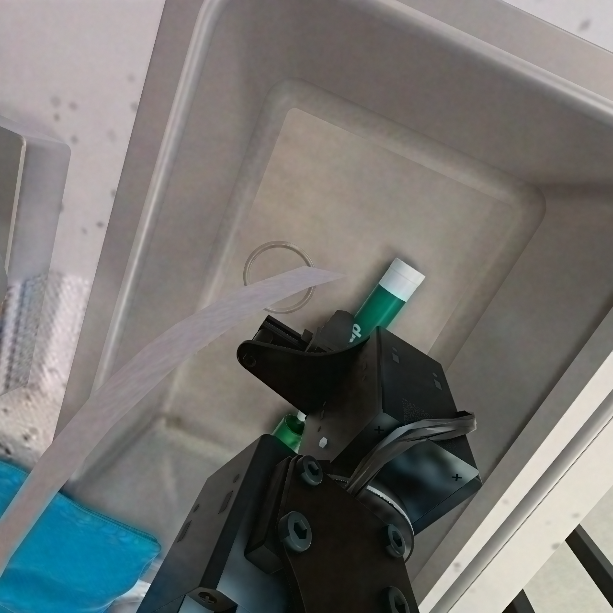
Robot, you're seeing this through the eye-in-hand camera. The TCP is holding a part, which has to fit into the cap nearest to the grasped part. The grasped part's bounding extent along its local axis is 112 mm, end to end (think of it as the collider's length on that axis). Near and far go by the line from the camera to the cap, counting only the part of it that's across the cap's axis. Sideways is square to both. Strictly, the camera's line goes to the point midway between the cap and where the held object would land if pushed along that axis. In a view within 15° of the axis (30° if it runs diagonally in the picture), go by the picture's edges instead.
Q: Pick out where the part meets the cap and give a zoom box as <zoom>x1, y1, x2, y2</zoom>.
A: <zoom>240, 380, 340, 480</zoom>
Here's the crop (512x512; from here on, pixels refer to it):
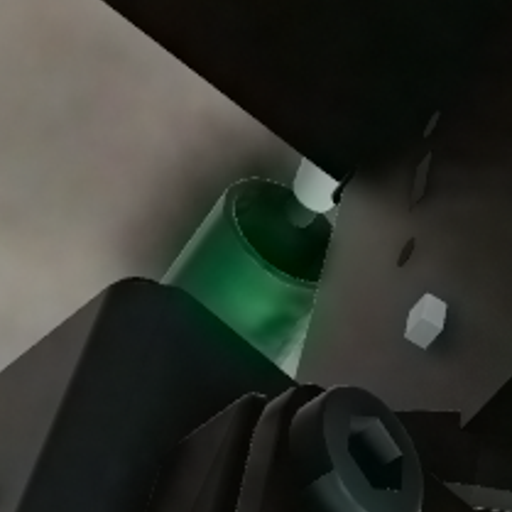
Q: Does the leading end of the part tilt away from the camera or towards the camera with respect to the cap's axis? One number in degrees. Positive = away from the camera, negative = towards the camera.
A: 0.5
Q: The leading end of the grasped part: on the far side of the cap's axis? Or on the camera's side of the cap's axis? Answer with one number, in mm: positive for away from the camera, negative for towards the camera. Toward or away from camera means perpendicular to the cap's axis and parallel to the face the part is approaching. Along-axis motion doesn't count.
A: 2.1
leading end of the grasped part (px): [294, 218]
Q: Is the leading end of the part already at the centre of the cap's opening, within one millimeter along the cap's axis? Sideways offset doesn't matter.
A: yes
